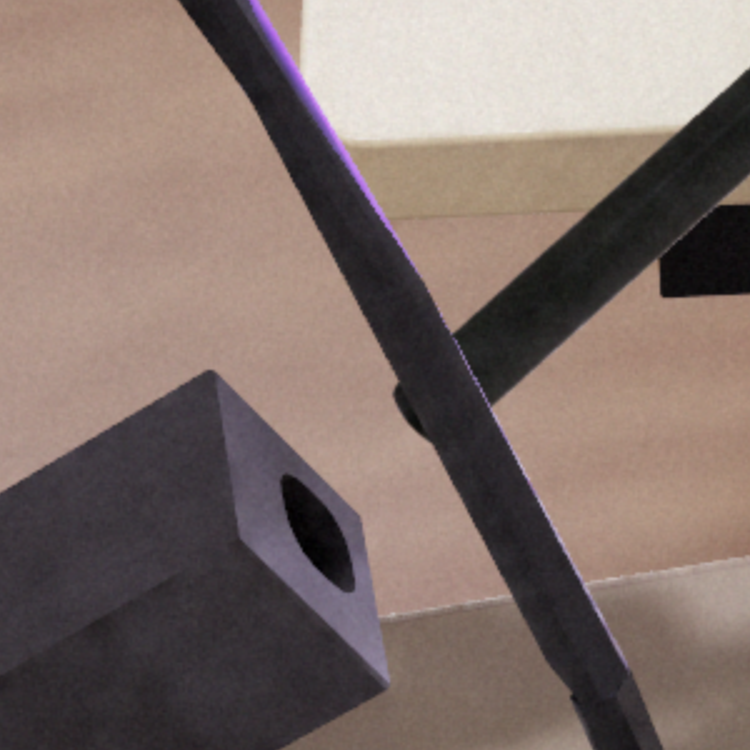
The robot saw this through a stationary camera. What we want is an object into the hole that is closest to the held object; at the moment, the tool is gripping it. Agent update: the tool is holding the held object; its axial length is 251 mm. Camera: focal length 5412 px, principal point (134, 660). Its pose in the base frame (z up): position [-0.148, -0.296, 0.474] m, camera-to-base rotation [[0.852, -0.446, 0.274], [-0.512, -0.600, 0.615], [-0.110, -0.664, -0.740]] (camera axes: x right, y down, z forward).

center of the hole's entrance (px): (318, 533)
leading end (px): (412, 424)
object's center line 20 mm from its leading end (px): (556, 295)
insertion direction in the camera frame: [-0.81, 0.46, 0.36]
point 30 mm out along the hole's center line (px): (558, 395)
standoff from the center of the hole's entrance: 14.4 mm
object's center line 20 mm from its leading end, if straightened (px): (574, 330)
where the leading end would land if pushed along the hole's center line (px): (298, 490)
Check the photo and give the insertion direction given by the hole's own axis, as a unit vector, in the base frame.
[-0.80, 0.36, -0.48]
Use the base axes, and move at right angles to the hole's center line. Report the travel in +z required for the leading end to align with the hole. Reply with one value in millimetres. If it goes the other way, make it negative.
-2.2
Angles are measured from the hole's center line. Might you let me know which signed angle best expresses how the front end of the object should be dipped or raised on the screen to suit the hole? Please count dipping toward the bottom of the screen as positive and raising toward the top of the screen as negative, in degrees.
-12°
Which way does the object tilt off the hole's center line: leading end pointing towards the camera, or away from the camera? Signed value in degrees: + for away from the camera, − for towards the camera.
-9
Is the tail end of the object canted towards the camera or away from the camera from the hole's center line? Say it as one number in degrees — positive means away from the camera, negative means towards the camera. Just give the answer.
9
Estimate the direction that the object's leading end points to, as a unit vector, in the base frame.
[-0.86, 0.11, -0.51]
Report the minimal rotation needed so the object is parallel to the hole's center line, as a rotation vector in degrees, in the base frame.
[7, -1, -13]
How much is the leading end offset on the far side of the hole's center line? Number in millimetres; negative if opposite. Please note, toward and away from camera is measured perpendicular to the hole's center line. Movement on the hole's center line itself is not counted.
1.6
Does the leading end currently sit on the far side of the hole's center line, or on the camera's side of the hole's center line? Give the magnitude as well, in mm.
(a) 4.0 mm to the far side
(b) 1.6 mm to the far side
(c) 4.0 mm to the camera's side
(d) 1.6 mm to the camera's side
b
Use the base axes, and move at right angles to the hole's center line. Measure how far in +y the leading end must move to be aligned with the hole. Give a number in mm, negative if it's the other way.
-4.7
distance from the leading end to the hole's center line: 5.2 mm
